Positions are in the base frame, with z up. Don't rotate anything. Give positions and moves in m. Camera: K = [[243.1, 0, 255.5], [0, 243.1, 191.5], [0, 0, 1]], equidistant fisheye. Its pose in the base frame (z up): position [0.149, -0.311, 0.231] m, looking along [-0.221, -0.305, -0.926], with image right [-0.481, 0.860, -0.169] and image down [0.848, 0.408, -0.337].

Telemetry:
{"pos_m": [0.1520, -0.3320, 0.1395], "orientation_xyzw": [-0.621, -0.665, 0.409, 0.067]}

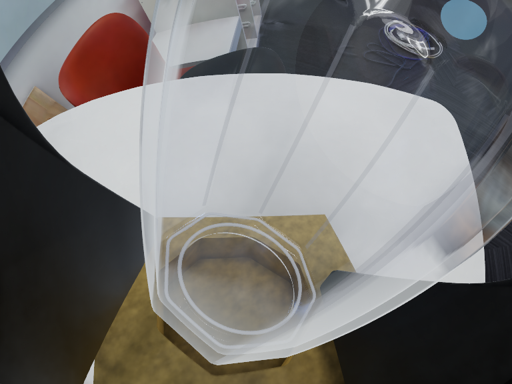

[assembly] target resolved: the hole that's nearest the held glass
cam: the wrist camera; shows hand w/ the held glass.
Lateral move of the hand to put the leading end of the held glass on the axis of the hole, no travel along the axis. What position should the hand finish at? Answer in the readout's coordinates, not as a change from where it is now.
[0.1515, -0.3313, 0.1391]
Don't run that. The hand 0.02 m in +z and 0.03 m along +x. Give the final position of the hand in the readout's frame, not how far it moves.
[0.1820, -0.3320, 0.1595]
